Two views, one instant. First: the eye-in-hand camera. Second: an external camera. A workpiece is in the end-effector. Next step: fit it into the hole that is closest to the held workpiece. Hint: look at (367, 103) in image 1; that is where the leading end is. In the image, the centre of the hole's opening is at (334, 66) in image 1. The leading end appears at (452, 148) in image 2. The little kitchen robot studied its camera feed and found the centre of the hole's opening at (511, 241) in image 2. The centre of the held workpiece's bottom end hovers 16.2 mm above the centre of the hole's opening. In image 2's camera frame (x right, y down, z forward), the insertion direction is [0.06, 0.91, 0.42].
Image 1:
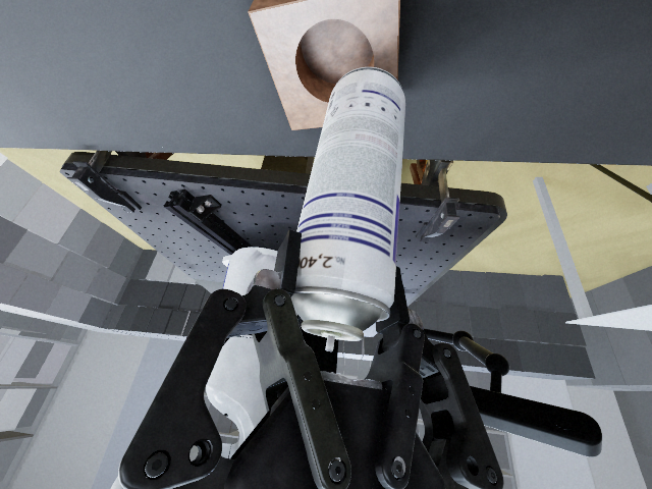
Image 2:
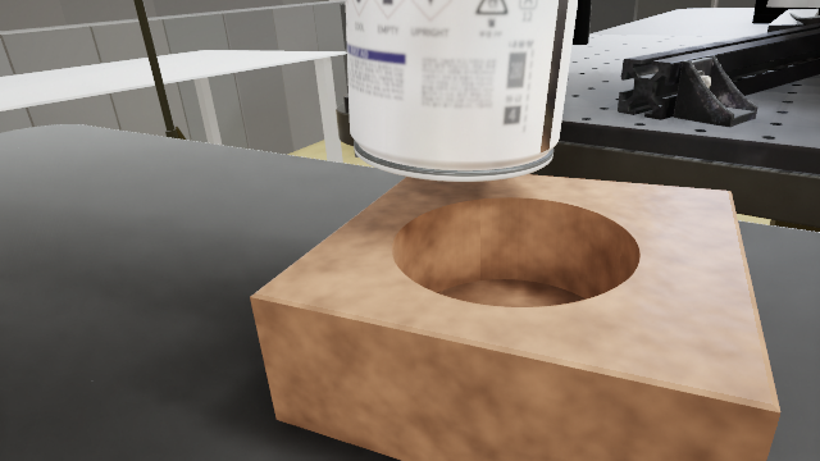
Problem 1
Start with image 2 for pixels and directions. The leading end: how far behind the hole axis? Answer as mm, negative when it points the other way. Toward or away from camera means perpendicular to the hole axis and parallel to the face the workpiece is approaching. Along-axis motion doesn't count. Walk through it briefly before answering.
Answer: Image 2: leading end at (452, 148), hole at (511, 241)
Image 1: leading end at (367, 103), hole at (334, 66)
Let g be the gap along the axis, d the offset away from image 2's camera, and s the offset to the right in image 2
s ≈ -15.9 mm
In image 2 it looks 27.2 mm out along the axis: 0.9 g + 0.44 d + 0.03 s = 27.2
In image 1 it looks 30.7 mm across the axis (right is positive): 0.61 d - 0.8 s = 30.7
Solving: g = 16.3 mm, d = 29.5 mm
Answer: 29.5
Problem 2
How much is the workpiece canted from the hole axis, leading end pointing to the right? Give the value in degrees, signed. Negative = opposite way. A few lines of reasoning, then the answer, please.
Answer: Leading end at (452, 148)
30 mm back along its center line: (457, 42)
If it were straight, that would be at (449, 42)
The difference has a component of 8.2 px to the right
At about 3.66 px/mm, that's 8.2 / 3.66 = 2.2 mm
Its tail end leans asin(2.2 / 30) = 4° that way, so its leading end points to the left
Answer: -4
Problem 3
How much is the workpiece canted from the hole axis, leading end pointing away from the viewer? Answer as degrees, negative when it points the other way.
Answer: 0
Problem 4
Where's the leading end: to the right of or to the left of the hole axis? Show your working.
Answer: Leading end at (452, 148), hole at (511, 241)
Gap along the axis ≈ 16.2 mm
Pushed straight in, it lands at (453, 199)
Its miss has a component of 56.5 px to the left
Scale that way ≈ 3.56 px/mm
Offset = 56.5 / 3.56 = 15.9 mm
Answer: left
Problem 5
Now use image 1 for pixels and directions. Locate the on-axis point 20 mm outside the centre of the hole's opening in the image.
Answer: (331, 81)
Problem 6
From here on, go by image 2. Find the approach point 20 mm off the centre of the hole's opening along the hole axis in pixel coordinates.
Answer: (512, 167)
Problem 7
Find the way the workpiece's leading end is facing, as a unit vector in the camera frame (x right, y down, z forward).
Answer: [-0.01, 0.90, 0.43]
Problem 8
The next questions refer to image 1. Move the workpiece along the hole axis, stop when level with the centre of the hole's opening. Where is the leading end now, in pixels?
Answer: (367, 91)
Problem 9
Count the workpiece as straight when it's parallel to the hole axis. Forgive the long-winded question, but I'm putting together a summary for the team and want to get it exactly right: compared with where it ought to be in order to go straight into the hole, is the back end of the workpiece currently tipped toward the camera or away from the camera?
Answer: Away
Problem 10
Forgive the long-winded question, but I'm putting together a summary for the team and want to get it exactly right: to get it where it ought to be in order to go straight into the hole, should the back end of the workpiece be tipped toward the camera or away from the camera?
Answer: Toward
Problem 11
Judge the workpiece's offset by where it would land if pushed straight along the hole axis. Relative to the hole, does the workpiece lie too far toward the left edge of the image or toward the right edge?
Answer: It lies too far toward the right edge.
